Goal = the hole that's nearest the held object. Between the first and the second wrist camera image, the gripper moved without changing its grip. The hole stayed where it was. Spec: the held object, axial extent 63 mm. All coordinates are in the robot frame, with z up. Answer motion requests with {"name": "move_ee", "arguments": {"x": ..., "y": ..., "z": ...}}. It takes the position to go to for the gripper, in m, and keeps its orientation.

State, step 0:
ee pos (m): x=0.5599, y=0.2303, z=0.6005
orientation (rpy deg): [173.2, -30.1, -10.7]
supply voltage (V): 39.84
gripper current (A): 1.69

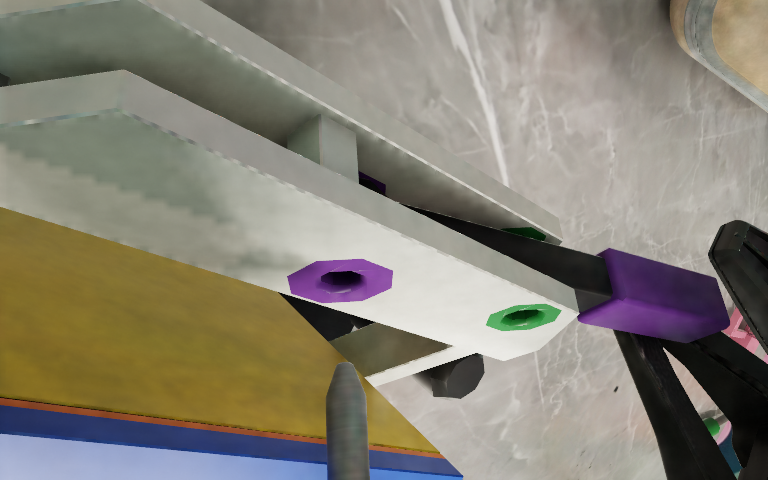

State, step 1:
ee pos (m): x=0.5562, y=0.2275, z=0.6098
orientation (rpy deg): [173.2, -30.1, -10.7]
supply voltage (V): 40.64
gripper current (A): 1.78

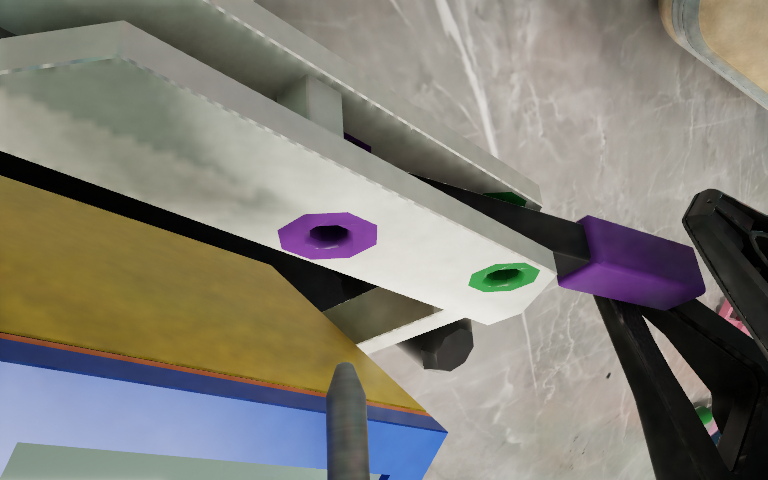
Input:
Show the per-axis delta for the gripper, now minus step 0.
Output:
x=-0.0037, y=-0.0028, z=0.0093
